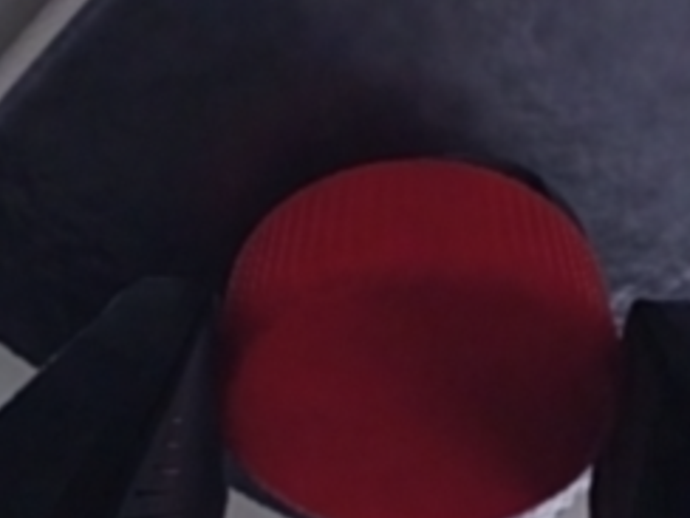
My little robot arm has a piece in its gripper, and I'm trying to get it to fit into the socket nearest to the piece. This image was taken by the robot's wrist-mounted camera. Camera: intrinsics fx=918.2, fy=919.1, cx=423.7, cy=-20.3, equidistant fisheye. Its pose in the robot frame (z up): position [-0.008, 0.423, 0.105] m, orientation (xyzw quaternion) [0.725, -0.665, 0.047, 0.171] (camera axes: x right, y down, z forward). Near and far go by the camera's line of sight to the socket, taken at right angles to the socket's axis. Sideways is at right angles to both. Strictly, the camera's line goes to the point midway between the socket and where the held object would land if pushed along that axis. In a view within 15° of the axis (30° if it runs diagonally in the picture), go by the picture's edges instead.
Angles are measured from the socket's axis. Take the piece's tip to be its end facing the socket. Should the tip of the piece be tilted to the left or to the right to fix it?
The tip should be tilted to the left.
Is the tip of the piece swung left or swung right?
It's swung right.
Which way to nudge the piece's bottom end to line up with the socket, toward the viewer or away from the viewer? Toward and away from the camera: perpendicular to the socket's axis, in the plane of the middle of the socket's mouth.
away
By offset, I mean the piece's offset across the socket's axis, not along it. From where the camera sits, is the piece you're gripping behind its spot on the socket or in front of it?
In front
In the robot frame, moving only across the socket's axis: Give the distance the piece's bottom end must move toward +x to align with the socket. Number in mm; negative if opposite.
-3.3
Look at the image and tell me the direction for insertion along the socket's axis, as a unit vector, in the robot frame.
[0.00, 0.00, -1.00]
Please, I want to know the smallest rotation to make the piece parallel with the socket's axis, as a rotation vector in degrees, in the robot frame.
[15, 9, 0]
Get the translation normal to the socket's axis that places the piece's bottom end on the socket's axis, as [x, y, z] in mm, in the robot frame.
[-3.3, -4.0, 0.0]
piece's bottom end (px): (415, 321)
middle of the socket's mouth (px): (435, 314)
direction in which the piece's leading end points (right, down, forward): [-0.02, -0.31, 0.95]
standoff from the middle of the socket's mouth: 6.2 mm
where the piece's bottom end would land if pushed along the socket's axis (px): (394, 284)
